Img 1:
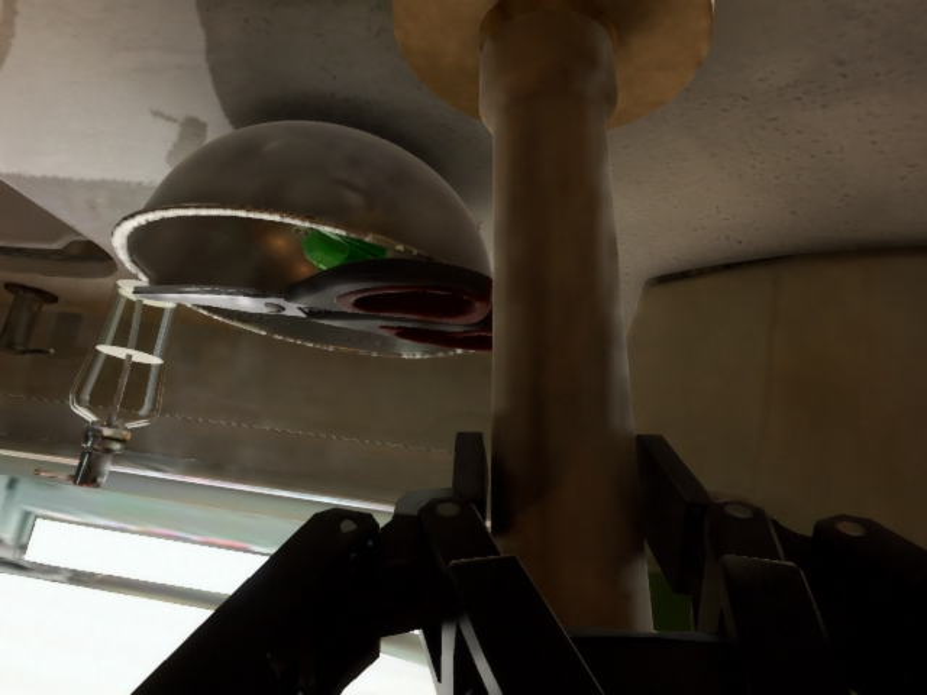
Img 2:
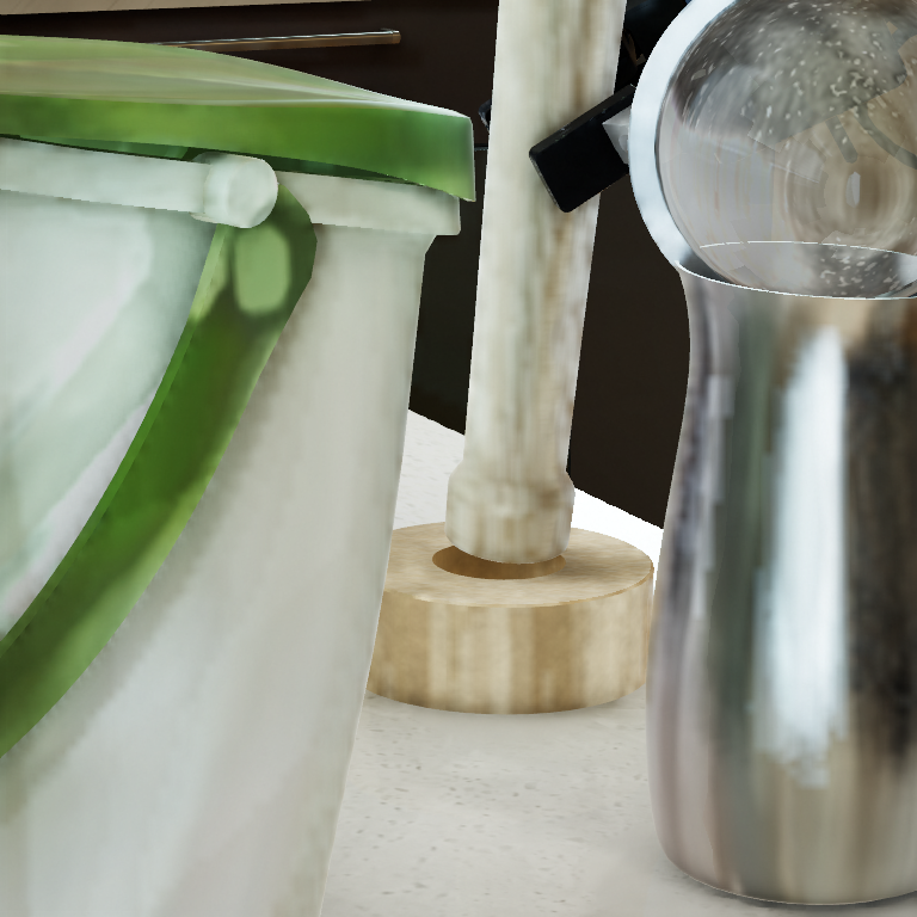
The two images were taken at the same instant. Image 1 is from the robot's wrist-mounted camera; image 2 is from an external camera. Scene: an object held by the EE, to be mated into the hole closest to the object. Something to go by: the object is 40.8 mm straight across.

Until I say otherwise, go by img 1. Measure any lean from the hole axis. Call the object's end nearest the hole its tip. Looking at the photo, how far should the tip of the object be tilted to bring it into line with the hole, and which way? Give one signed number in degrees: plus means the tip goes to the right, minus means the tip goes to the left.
8°
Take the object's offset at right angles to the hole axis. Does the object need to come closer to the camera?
No.
